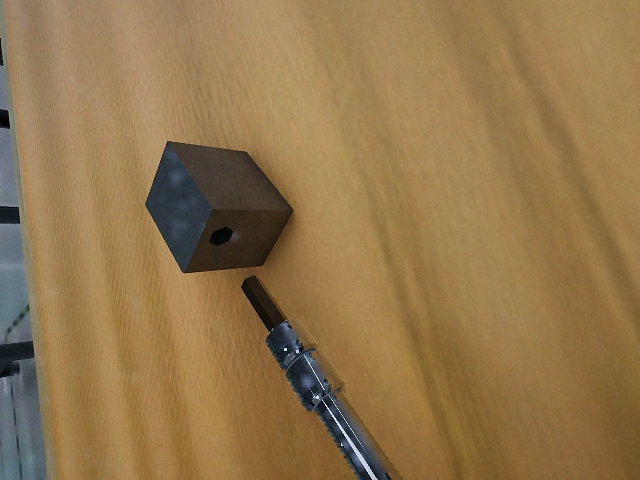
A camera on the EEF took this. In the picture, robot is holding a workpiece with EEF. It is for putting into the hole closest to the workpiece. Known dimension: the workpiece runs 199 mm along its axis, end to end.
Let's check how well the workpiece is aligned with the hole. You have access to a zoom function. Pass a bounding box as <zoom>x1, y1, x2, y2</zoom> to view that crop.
<zoom>130, 190, 340, 400</zoom>
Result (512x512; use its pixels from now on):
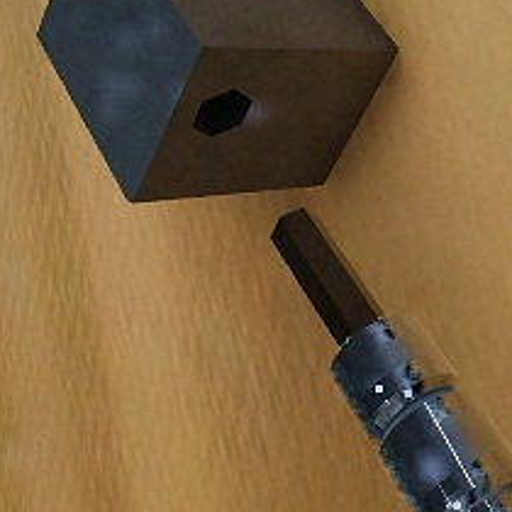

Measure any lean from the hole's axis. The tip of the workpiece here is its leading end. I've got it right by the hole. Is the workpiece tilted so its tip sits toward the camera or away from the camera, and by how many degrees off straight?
Tip away from the camera, 4°

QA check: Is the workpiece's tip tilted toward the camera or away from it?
The tip is tilted 4° away from the camera.
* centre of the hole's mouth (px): (222, 113)
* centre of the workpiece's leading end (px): (291, 222)
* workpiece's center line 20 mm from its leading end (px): (364, 333)
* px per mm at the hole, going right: 7.2
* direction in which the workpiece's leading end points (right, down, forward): [-0.54, -0.63, 0.56]
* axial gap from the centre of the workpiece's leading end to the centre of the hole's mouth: 20.0 mm
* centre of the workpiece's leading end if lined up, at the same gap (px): (288, 214)
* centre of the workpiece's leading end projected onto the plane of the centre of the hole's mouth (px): (225, 122)
